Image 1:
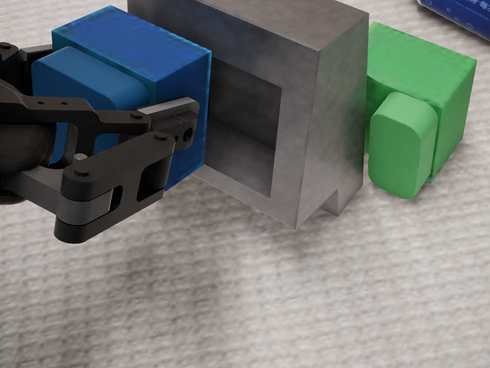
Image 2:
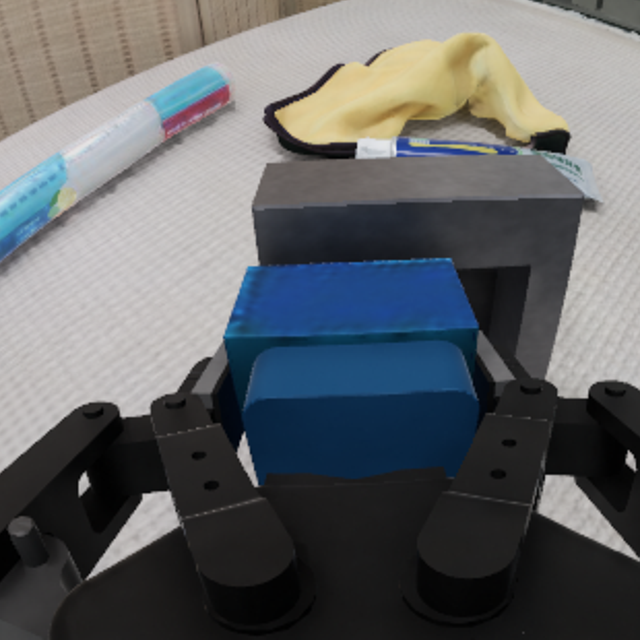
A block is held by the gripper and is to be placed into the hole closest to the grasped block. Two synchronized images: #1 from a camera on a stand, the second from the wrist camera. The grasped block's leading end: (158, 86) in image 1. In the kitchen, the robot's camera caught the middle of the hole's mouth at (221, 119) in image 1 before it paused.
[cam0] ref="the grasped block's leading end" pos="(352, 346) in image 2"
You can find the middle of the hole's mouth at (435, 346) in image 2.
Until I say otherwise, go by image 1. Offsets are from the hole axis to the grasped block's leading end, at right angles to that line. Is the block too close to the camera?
No.
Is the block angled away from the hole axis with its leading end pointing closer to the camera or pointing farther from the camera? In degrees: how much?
2 degrees farther
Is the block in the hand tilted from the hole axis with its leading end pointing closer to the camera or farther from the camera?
farther
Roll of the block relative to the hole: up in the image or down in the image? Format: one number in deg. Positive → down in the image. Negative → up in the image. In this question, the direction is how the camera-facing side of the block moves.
0
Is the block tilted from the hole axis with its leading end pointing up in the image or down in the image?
down
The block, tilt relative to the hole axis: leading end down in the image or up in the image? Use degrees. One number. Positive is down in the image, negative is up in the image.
3
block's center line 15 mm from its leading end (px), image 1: (136, 97)
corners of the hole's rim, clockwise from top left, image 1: (170, 37), (282, 87), (270, 198), (170, 146)
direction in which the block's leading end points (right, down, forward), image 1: [0.60, -0.45, 0.66]
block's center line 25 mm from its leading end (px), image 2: (354, 396)
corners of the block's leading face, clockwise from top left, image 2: (247, 265), (450, 257), (439, 410), (272, 416)
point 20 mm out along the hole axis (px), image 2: (445, 383)
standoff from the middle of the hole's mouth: 11.2 mm
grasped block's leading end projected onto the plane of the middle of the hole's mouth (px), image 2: (351, 326)
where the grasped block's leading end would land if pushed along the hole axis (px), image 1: (172, 76)
